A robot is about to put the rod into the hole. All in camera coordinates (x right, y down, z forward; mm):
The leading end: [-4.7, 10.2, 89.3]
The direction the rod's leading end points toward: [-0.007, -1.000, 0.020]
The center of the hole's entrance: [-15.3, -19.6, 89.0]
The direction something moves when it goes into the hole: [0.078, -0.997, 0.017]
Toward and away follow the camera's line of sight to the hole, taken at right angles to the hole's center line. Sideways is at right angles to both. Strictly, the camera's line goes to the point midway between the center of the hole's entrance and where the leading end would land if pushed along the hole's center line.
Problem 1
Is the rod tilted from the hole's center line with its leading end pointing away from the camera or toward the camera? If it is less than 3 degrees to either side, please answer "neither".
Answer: neither
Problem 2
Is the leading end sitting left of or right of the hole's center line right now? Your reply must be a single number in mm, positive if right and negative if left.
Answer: 13.0
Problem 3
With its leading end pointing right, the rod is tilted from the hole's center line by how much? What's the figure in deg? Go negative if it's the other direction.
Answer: -5
